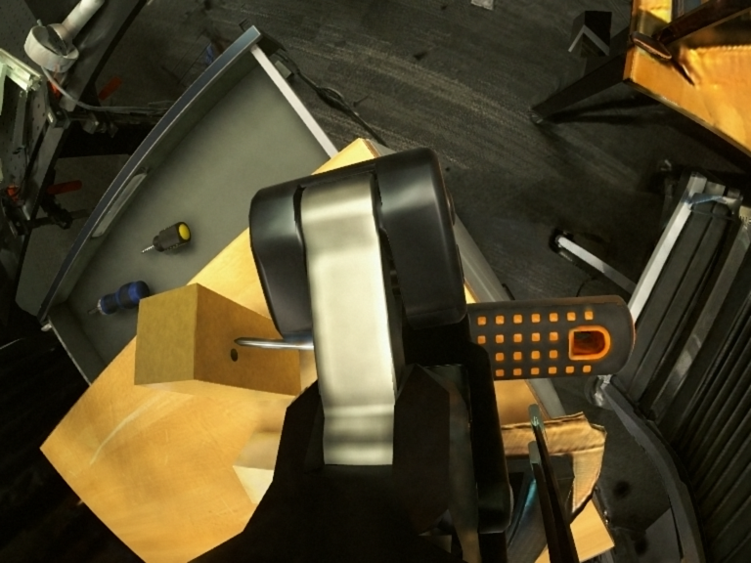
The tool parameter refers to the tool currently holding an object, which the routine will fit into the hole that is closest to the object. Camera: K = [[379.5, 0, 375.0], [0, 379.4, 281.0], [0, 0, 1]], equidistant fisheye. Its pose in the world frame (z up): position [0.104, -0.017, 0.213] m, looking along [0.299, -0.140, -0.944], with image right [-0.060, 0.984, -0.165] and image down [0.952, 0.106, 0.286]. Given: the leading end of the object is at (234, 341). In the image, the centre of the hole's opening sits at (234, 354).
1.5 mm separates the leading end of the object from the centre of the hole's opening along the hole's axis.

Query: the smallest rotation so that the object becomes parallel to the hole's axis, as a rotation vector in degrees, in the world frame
[-9, -3, 6]
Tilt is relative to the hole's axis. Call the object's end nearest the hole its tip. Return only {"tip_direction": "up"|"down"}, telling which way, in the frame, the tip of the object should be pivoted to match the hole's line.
{"tip_direction": "down"}
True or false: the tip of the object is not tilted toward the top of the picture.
False
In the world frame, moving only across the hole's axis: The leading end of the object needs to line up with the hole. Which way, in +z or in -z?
+z
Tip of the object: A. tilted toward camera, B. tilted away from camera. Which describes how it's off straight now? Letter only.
B
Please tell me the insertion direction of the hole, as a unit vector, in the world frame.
[0.32, -0.95, 0.00]
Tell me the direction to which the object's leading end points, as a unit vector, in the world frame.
[0.23, -0.96, -0.16]
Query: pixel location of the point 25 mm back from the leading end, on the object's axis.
(274, 342)
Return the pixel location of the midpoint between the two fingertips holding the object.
(438, 330)
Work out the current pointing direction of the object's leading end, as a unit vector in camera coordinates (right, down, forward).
[-0.93, 0.07, 0.36]
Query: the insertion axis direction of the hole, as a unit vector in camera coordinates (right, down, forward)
[-0.95, 0.21, 0.23]
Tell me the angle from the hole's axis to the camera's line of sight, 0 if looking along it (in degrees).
54°
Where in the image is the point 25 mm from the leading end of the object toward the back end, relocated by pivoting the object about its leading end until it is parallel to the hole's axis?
(276, 333)
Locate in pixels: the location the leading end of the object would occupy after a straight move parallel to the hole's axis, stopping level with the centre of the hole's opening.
(232, 341)
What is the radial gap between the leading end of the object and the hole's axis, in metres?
0.007 m
